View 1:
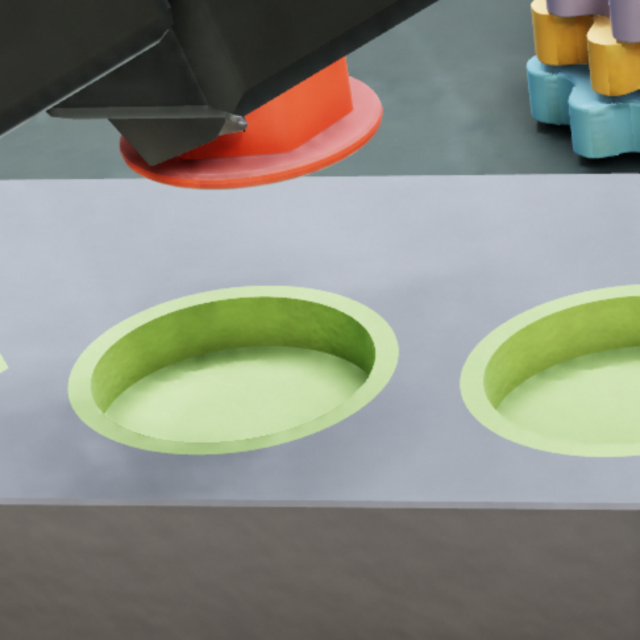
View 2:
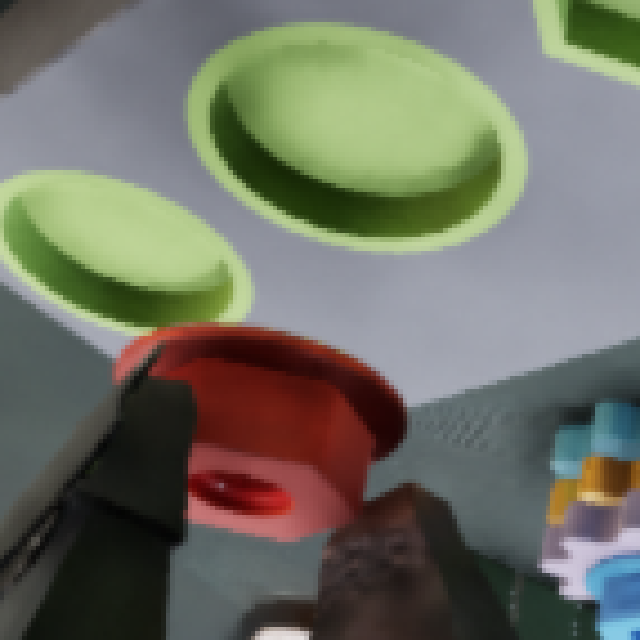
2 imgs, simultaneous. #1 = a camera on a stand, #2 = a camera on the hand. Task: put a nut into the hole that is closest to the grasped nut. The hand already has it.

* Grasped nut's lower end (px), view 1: (251, 136)
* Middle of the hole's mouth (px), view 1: (232, 367)
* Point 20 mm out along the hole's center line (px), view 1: (213, 237)
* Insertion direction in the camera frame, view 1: [0.15, 0.86, 0.48]
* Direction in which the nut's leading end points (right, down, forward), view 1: [0.16, 0.89, 0.43]
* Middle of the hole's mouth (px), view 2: (353, 149)
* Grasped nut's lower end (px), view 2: (261, 395)
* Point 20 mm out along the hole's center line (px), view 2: (318, 276)
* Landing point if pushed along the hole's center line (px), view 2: (327, 173)
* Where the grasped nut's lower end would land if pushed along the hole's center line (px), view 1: (283, 361)
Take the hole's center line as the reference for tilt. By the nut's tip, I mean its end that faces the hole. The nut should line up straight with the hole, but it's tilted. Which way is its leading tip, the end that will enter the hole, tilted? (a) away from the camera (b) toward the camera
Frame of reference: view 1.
b
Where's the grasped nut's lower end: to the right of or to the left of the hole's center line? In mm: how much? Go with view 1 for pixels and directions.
6.9 mm right
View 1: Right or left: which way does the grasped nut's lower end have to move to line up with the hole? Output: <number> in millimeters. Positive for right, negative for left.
-6.9
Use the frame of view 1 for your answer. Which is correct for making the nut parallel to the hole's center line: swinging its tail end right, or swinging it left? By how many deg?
1° right
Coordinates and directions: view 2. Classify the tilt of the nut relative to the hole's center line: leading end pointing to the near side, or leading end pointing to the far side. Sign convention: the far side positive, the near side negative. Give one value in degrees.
-1
